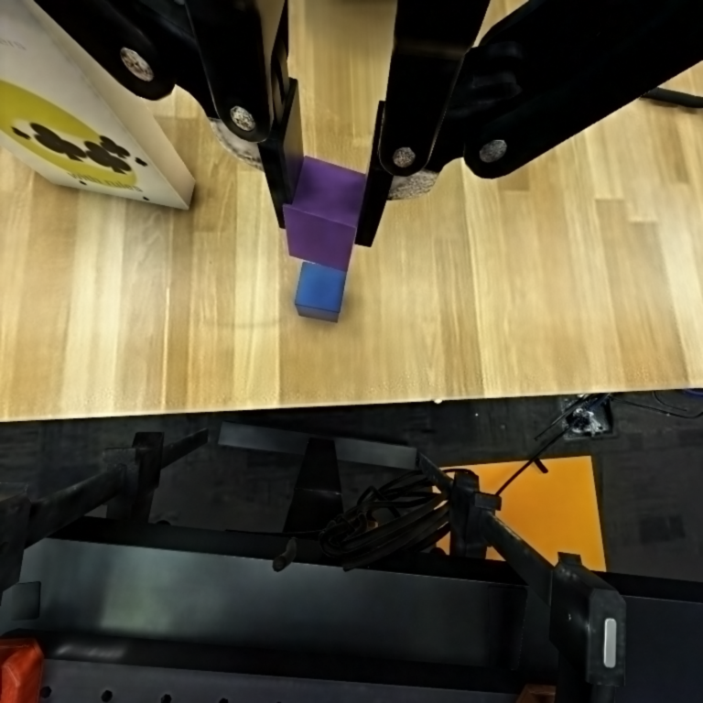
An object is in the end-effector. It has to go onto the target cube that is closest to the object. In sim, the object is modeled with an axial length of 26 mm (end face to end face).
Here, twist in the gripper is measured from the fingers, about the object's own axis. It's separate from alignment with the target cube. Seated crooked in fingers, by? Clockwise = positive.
+6.4°
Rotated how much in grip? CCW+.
-6.4°
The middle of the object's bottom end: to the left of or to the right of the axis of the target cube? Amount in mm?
2.5 mm right
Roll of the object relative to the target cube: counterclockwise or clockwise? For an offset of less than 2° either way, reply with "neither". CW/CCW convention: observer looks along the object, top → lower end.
clockwise
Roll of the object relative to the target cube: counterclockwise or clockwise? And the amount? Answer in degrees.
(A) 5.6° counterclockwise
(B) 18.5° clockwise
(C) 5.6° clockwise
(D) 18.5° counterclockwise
C
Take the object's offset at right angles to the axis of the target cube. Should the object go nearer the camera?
Yes
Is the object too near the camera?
No
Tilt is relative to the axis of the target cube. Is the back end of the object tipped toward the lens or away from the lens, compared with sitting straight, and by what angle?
Away from the lens, 11.7°
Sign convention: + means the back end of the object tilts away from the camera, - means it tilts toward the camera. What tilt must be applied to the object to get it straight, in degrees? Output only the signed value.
-11.7
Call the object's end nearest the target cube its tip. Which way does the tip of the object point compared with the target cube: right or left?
Left
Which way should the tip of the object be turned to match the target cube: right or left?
Right
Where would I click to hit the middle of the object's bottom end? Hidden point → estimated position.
(326, 241)
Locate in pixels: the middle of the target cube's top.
(321, 286)
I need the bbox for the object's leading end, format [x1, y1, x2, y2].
[288, 212, 360, 273]
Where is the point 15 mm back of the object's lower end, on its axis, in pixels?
(327, 213)
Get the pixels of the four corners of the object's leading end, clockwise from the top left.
(306, 212), (360, 228), (347, 273), (288, 256)
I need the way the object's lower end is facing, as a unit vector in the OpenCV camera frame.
[-0.14, 0.32, 0.94]
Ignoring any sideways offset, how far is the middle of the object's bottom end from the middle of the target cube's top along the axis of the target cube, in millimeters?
32.5 mm
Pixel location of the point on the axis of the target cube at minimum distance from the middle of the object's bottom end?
(320, 259)
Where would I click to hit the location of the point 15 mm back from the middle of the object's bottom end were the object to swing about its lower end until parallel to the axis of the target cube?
(326, 220)
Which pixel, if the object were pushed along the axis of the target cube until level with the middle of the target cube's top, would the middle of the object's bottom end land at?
(325, 272)
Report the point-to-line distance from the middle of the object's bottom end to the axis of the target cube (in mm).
8.7
